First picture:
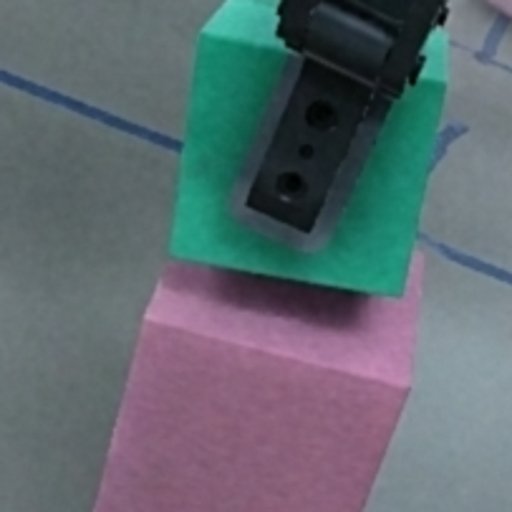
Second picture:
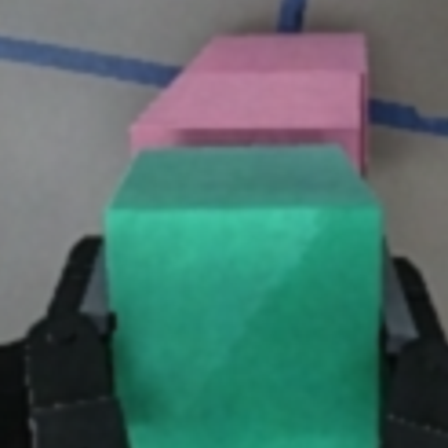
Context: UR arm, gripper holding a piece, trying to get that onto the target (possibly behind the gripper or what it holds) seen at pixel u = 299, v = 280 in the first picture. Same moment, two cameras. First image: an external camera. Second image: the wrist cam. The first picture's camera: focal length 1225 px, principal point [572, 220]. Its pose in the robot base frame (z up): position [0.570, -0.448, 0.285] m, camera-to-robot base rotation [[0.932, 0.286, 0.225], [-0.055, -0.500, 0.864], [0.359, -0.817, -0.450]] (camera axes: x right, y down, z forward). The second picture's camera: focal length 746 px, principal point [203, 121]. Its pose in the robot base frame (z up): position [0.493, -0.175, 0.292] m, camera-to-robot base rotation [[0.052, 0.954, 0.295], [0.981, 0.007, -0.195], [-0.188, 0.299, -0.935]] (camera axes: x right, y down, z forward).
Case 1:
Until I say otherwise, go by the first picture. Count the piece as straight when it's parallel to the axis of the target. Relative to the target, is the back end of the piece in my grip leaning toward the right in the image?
No
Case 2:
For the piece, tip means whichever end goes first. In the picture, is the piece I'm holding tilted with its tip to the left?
No
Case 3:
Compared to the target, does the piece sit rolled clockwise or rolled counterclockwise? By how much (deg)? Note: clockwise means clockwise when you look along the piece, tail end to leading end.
1° clockwise
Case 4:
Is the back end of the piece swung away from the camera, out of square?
Yes
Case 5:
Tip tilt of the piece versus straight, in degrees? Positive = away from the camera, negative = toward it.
-9°
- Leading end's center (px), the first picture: [299, 238]
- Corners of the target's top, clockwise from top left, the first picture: [198, 184], [425, 251], [413, 388], [141, 316]
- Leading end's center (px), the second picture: [241, 247]
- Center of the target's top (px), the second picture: [245, 238]
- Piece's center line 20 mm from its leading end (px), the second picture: [242, 279]
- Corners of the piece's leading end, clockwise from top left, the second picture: [138, 147], [341, 143], [340, 343], [146, 345]
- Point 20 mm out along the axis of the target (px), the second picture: [233, 276]
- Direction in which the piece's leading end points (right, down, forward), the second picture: [0.04, -0.18, 0.98]
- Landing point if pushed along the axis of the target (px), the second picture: [247, 227]
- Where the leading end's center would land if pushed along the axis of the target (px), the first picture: [287, 275]
